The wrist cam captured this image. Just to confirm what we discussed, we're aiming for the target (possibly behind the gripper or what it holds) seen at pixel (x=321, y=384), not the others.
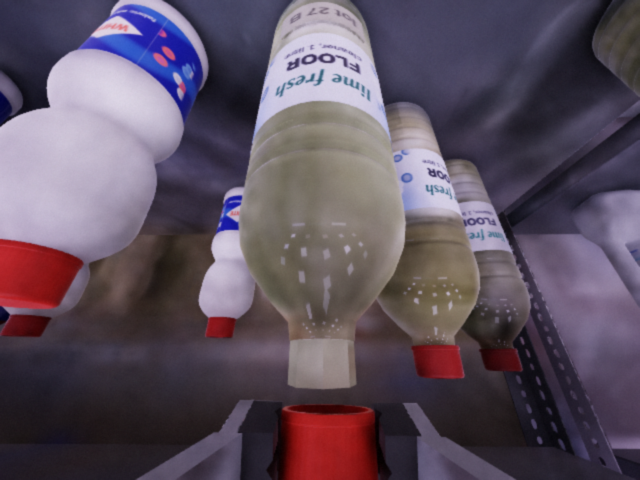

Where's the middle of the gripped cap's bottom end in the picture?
[327, 408]

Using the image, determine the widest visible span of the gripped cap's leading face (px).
94 px

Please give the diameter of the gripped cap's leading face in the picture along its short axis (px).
10 px

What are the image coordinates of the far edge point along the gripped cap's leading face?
[327, 404]

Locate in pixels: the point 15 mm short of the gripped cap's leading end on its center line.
[327, 471]

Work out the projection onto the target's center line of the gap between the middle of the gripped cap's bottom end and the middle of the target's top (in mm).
6.1 mm

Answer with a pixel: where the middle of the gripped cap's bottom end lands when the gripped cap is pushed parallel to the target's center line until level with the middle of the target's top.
[327, 386]

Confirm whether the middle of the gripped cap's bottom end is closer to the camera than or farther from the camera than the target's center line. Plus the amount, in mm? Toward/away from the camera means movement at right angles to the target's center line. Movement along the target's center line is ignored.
Hard to tell from this view: somewhere between 11.0 mm closer and 3.0 mm farther. I'd look again from closer, or from another side.

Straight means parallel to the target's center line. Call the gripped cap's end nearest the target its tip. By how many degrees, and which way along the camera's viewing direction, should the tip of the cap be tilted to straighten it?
5° toward the camera

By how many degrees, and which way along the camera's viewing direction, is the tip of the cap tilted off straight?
5° away from the camera
